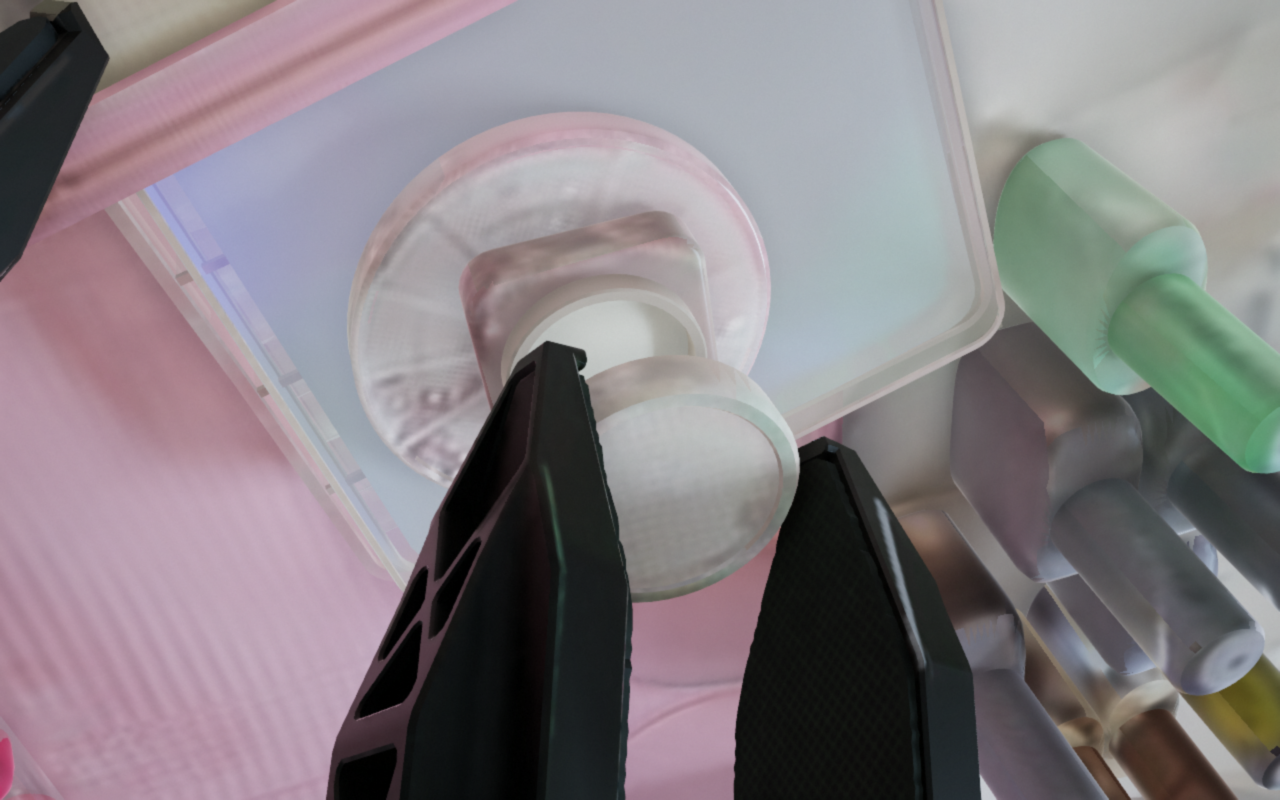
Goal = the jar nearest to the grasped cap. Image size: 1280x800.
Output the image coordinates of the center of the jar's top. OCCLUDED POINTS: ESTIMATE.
(610, 375)

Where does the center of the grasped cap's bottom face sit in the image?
(650, 468)

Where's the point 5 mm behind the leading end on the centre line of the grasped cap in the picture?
(663, 495)

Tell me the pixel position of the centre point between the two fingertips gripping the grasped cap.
(693, 404)

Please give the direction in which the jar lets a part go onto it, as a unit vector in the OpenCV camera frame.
[-0.28, -0.57, 0.77]

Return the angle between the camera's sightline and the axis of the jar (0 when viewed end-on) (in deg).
38

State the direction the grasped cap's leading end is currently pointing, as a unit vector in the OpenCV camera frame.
[-0.28, -0.55, 0.79]

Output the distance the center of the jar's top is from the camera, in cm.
15.9 cm

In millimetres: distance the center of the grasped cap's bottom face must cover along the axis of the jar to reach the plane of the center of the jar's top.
21 mm

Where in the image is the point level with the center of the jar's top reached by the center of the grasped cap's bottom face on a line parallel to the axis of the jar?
(602, 364)

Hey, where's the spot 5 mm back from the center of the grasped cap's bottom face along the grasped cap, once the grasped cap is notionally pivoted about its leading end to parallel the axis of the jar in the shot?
(663, 496)

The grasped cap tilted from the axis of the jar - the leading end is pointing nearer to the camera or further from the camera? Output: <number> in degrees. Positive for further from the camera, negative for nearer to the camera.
1

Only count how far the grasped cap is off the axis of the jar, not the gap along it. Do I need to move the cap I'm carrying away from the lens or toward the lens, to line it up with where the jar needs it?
I need to move it away from the lens.

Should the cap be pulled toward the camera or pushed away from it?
pushed

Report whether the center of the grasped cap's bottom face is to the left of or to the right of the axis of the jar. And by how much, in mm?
0 mm
